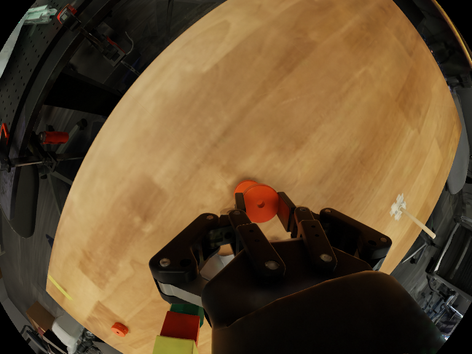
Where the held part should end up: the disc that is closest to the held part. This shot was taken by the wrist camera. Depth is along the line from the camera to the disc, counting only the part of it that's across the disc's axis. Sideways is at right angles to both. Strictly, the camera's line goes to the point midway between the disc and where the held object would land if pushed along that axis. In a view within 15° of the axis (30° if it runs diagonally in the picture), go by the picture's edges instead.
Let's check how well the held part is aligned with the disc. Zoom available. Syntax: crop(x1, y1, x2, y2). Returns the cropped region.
crop(200, 150, 300, 250)
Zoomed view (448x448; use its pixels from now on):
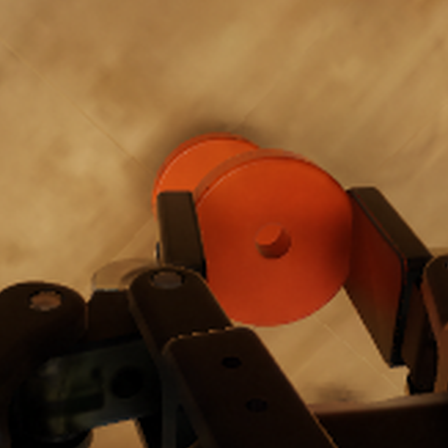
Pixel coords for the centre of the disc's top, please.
(221, 205)
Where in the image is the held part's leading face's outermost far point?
(299, 299)
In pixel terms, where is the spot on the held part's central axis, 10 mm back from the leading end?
(273, 244)
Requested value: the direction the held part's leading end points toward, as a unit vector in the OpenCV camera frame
[-0.05, -0.15, 0.99]
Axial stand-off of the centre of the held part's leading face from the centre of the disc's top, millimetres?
Unclear from this far: roughly 33 to 55 mm. A closer look would help.
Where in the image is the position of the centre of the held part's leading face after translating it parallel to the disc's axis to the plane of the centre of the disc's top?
(238, 185)
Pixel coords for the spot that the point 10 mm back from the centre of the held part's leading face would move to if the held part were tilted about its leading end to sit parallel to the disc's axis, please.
(273, 244)
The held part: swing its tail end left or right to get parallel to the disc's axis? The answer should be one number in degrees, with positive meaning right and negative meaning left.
0
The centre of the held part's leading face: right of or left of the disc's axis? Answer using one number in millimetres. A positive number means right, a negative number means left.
6.3
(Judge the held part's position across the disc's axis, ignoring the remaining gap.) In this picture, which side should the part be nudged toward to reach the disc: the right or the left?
It should be nudged toward the left.
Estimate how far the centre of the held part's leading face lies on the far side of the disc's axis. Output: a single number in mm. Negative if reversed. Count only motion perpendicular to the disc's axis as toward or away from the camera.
-2.8
